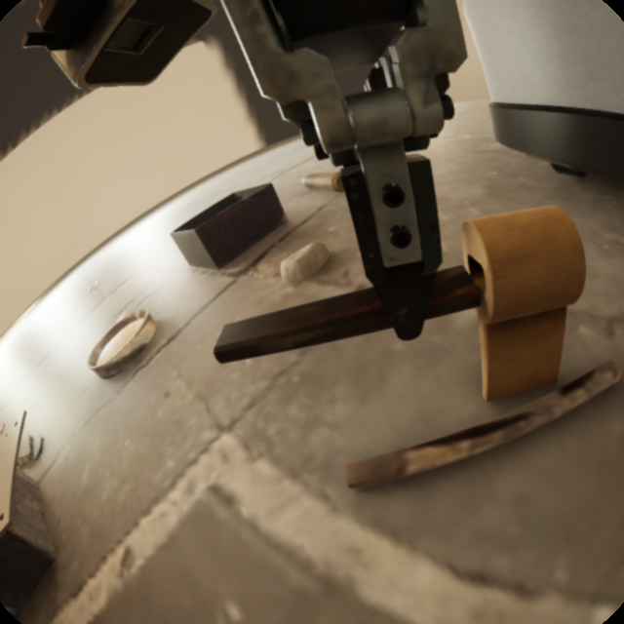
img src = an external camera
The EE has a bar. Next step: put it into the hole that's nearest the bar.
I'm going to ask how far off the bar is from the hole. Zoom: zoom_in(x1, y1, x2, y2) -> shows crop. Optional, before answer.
zoom_in(270, 160, 530, 420)
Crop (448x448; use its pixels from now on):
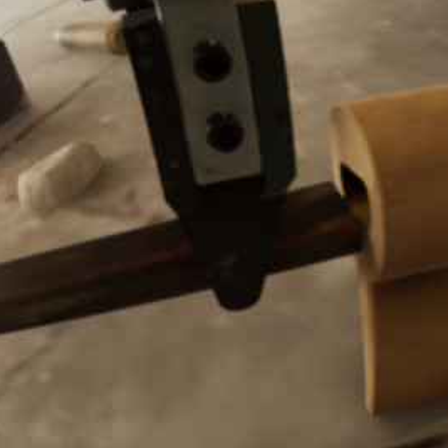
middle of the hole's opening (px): [354, 193]
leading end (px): [345, 214]
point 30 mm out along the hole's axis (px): [216, 222]
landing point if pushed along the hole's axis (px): [355, 212]
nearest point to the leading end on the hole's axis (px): [344, 195]

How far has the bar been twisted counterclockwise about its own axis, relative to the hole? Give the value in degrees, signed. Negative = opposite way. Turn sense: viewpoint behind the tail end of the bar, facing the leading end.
-15

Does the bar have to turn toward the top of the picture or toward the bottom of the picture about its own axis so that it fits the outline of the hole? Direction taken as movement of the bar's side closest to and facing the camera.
up

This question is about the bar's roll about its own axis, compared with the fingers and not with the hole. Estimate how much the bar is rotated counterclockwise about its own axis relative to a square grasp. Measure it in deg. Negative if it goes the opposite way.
-1

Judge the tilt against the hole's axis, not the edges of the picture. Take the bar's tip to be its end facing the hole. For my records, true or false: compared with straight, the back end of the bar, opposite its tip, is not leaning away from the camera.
True

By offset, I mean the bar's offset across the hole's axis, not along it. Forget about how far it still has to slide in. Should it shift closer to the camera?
Yes

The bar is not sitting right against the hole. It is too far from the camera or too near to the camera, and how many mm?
Too far from the camera, by 2.9 mm.

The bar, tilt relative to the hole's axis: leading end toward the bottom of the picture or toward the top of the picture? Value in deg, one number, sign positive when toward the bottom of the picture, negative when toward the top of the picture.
-2

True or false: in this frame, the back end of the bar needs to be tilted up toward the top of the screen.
True
